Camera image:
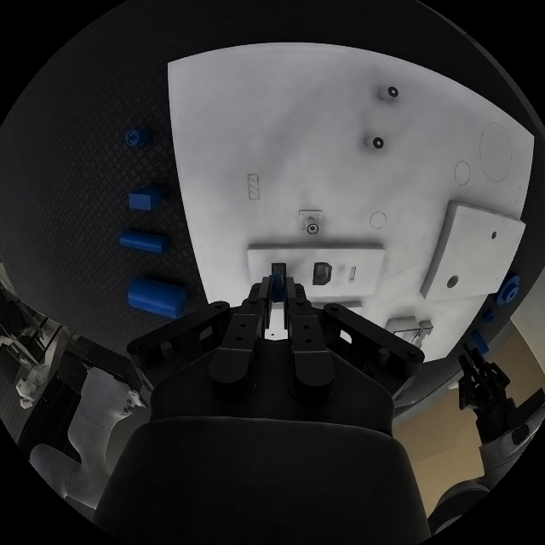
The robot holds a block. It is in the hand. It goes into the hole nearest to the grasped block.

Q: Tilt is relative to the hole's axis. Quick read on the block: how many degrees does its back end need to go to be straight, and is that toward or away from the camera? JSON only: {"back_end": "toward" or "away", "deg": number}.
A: {"back_end": "away", "deg": 15.1}
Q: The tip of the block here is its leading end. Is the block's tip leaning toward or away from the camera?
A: It's leaning away from the camera.
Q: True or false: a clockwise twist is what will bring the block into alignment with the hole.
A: True
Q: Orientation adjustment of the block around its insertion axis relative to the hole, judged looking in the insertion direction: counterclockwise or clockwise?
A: clockwise
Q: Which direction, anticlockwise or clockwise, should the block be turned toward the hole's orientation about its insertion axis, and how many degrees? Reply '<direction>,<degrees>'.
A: clockwise,11.3
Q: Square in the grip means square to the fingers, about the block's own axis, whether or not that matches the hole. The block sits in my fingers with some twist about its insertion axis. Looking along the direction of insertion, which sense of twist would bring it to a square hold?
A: Clockwise
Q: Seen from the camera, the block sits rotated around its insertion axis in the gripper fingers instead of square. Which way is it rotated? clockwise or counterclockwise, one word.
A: counterclockwise
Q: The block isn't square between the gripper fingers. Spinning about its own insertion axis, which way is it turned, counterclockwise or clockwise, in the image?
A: counterclockwise
